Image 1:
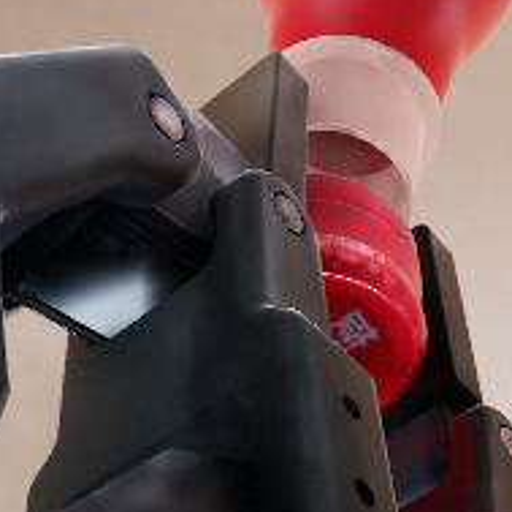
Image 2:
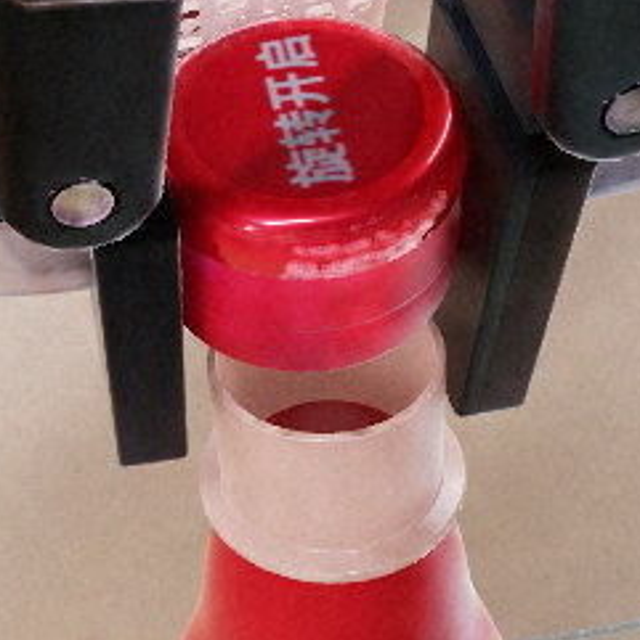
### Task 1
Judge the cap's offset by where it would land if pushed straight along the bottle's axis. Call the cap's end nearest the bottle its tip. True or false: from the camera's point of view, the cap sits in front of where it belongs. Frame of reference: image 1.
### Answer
False
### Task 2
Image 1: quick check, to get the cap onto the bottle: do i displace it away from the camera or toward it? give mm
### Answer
toward the camera, 3 mm
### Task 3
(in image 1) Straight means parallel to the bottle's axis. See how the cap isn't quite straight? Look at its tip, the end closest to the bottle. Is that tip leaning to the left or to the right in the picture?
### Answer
Left
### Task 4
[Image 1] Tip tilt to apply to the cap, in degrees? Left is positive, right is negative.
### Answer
-7°
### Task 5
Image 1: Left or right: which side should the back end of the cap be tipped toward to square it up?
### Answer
Left
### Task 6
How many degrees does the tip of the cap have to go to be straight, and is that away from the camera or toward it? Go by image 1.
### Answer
9°, toward the camera
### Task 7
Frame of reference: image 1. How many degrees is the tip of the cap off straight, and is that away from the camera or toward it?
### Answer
9°, away from the camera
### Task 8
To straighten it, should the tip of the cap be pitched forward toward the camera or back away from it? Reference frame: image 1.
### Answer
The tip should be pitched forward toward the camera.
